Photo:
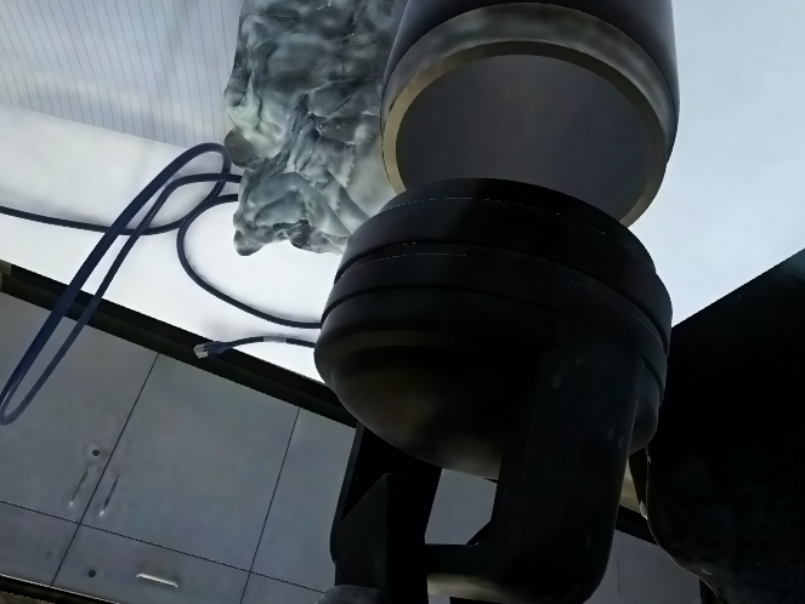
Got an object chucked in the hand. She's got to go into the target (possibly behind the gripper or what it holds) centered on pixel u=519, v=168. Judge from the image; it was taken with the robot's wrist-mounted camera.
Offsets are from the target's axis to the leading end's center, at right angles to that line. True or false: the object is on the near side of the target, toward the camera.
True

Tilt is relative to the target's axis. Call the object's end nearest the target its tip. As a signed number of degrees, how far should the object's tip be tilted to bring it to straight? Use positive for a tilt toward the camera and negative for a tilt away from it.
-9°

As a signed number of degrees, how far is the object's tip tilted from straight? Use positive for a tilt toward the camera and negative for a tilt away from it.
+9°

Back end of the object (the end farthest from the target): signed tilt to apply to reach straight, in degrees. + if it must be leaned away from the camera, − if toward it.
-9°

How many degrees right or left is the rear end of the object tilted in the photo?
5° left.
